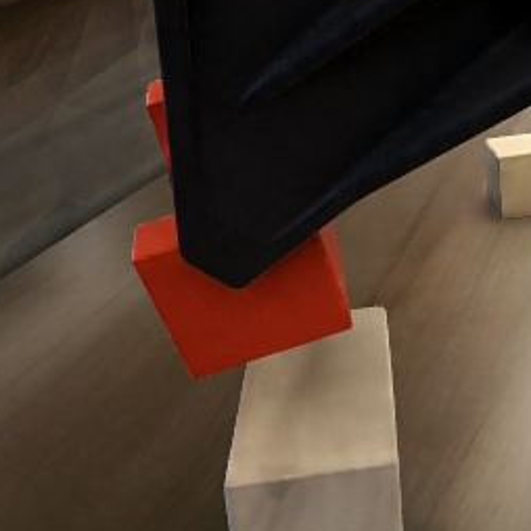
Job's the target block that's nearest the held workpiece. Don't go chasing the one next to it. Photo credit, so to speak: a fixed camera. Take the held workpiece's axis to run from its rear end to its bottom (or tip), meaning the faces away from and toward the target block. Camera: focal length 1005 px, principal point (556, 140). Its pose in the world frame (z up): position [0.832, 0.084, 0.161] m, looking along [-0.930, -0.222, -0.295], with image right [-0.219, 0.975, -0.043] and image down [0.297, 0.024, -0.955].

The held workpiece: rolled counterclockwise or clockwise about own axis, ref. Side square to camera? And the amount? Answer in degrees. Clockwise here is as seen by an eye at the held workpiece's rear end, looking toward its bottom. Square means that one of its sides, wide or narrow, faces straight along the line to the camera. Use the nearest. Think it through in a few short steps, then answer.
Across its bottom, its midline runs from (193, 275) to (337, 229)
Square to the camera, that would run from (194, 284) to (334, 221)
So it's rolled about 12° clockwise
Answer: 12° clockwise

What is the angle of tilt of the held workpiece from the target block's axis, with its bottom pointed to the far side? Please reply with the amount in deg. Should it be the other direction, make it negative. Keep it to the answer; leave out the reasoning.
+16

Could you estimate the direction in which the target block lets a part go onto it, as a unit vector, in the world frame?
[0.00, 0.00, -1.00]

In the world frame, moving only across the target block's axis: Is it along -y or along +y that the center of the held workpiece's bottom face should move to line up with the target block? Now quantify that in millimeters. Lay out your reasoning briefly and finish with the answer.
Move right ≈ 6.3 mm, along [-0.50, 0.87, 0.00]
Move to the far side ≈ -14.1 mm, along [-0.87, -0.50, 0.00]
y: 6.3 × 0.87 + -14.1 × -0.5 = 12.5 mm
Answer: 12.5 mm +y

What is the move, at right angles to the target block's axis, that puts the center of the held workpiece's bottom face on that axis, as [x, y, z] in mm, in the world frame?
[9.0, 12.5, 0.0]

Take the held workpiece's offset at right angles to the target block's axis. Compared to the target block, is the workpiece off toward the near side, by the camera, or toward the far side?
Toward the far side, 14.1 mm.

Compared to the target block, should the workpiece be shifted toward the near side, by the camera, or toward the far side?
Toward the near side, 14.1 mm.

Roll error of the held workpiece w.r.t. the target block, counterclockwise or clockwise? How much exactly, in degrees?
3° counterclockwise

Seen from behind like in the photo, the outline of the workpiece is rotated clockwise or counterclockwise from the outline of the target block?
counterclockwise

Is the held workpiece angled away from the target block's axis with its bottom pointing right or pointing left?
right

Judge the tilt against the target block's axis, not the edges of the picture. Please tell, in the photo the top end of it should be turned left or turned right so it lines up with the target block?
right
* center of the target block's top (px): (316, 380)
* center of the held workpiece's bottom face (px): (265, 252)
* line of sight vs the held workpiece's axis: 54°
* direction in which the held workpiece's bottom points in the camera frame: [0.16, 0.80, 0.58]
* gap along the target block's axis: 22.9 mm
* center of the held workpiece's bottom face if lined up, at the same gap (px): (302, 274)
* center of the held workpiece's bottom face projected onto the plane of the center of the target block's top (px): (280, 353)
